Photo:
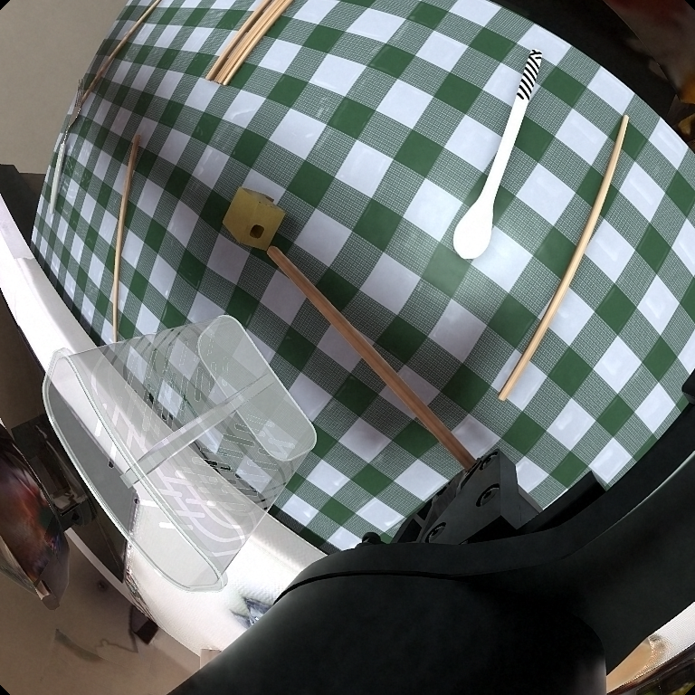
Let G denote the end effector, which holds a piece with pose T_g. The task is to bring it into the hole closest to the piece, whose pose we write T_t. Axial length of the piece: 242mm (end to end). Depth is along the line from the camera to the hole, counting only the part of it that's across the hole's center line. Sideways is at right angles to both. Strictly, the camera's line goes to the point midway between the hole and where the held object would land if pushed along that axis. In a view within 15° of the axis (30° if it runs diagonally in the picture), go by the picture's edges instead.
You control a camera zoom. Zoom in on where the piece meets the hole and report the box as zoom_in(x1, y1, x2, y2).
zoom_in(230, 220, 330, 320)
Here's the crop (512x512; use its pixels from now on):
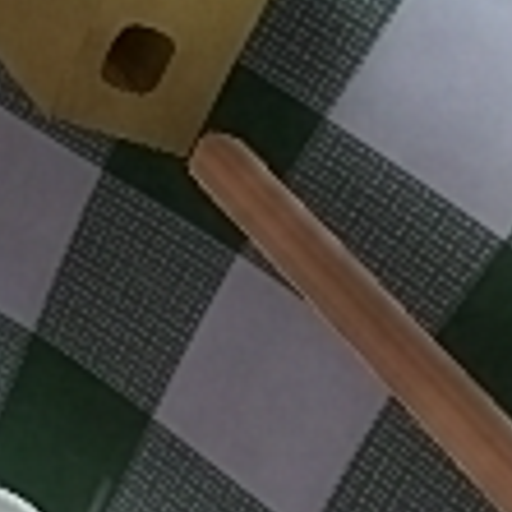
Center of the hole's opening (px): (138, 59)
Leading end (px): (209, 151)
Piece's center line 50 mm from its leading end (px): (458, 414)
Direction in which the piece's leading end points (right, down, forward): [-0.63, -0.69, 0.36]
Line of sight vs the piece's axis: 47°
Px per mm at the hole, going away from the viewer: 6.6
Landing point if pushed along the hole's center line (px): (145, 85)

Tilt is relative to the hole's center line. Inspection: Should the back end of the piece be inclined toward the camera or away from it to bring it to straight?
The back end should be inclined 12° toward the camera.

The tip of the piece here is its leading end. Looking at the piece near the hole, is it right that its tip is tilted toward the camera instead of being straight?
Yes

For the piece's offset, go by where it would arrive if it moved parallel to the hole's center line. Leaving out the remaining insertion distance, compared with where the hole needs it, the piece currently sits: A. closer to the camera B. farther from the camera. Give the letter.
B
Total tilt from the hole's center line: 12°
